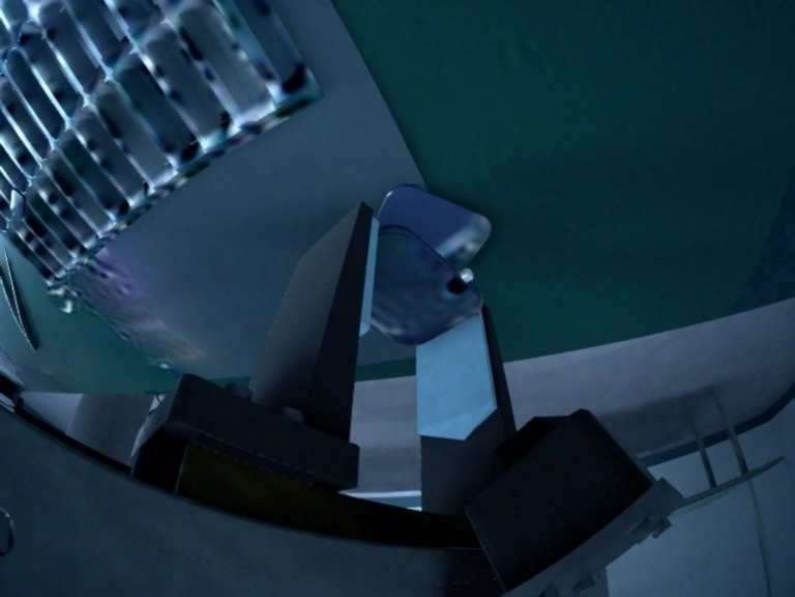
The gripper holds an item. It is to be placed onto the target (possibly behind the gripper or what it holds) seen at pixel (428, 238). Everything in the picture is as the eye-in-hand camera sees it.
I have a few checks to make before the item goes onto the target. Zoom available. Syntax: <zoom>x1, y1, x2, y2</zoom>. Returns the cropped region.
<zoom>260, 20, 610, 370</zoom>
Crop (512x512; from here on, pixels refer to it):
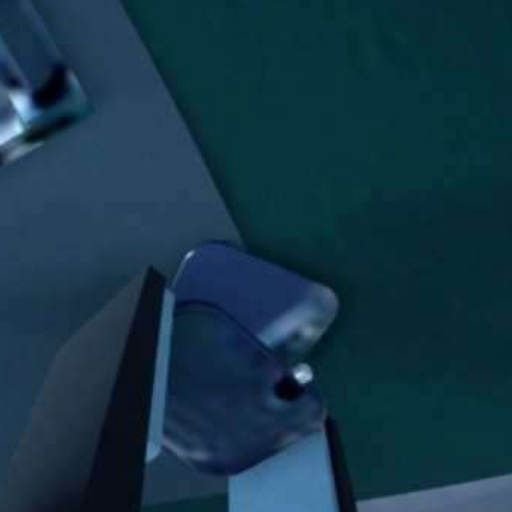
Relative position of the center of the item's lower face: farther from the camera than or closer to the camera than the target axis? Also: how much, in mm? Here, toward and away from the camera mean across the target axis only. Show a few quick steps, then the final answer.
Leading end at [215, 386], target at [246, 320]
Gap along the axis ≈ 39.1 mm
Pushed straight on, it lands at [213, 286]
Its miss has a component of 35.7 px closer to the camera
Scale that way ≈ 2.95 px/mm
Offset = 35.7 / 2.95 = 12.1 mm
So: 12.1 mm closer
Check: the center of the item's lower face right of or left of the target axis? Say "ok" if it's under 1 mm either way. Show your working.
Leading end at [215, 386], target at [246, 320]
Gap along the axis ≈ 39.1 mm
Pushed straight on, it lands at [213, 286]
Its miss has a component of 30.3 px left
Scale that way ≈ 3.62 px/mm
Offset = 30.3 / 3.62 = 8.4 mm
So: Left
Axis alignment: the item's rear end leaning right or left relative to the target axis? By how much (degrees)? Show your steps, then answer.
Leading end at [215, 386]
10 mm back along its center line: [215, 421]
If it were straight, that would be at [215, 421]
The difference has a component of 0.7 px left
At about 4.96 px/mm, that's 0.7 / 4.96 = 0.1 mm
Its rear end leans asin(0.1 / 10) = 1° that way, so its leading end points right
So: 1° left
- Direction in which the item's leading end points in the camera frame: [0.02, -0.72, 0.69]
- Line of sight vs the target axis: 37°
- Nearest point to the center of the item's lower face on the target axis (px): [254, 422]
